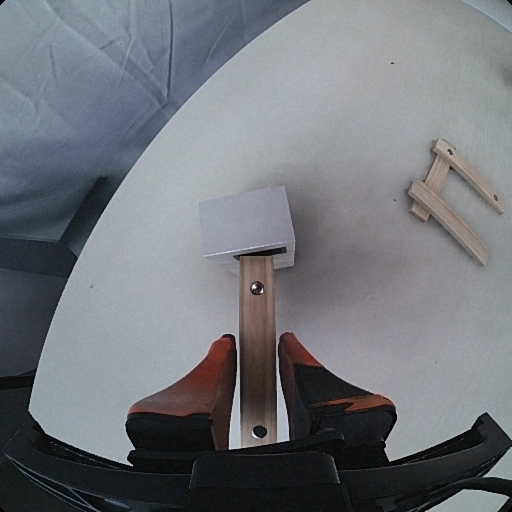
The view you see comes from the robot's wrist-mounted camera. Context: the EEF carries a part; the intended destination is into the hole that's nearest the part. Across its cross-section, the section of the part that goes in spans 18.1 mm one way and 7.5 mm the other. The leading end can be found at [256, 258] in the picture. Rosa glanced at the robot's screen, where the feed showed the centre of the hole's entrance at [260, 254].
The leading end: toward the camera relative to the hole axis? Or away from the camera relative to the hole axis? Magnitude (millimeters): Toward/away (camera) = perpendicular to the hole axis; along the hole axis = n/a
Can't tell exactly from this view: probably between 4 mm toward and 7 mm away. I'd look again from closer, or from another side.
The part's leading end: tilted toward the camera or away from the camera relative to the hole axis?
Away
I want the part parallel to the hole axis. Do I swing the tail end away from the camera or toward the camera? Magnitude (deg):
Away, 9 degrees
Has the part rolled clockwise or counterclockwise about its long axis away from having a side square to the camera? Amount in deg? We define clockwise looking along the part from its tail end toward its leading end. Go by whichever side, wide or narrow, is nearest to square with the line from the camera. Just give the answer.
Clockwise, 3 degrees
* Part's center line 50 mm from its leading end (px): [257, 350]
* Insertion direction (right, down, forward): [-0.14, -0.97, 0.21]
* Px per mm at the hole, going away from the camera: 0.4
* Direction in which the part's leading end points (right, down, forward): [-0.01, -0.93, 0.36]
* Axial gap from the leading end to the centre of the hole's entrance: 2 mm
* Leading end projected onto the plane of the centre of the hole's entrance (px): [255, 254]
